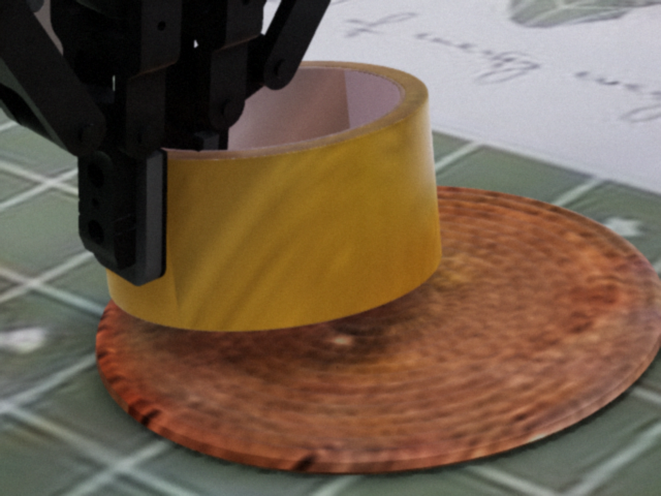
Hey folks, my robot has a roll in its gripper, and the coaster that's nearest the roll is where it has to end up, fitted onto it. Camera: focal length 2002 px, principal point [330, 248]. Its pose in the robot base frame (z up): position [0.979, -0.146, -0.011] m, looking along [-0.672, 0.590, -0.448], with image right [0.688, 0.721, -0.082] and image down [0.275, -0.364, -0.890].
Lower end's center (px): [275, 267]
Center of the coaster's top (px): [377, 303]
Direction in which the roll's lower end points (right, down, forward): [0.10, 0.94, 0.34]
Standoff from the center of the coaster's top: 11.5 mm
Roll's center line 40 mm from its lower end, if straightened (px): [260, 133]
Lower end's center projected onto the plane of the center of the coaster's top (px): [279, 304]

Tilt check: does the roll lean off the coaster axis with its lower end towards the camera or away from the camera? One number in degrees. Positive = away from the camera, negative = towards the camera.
-7

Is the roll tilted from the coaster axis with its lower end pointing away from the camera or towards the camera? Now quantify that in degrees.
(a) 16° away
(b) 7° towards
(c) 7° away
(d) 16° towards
b

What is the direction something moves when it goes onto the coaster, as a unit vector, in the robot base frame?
[0.00, 0.00, -1.00]

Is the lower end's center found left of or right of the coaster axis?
Left

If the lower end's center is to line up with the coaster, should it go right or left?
Right

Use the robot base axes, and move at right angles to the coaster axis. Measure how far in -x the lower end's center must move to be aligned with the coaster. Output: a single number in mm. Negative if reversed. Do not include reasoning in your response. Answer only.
-21.0

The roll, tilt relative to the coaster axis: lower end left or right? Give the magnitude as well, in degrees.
Right, 1°

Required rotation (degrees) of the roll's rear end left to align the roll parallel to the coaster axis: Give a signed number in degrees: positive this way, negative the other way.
-1

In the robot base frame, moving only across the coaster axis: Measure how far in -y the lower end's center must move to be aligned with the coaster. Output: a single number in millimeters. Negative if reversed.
-17.4

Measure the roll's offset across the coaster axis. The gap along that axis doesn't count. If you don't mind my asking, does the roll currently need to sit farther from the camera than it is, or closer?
closer
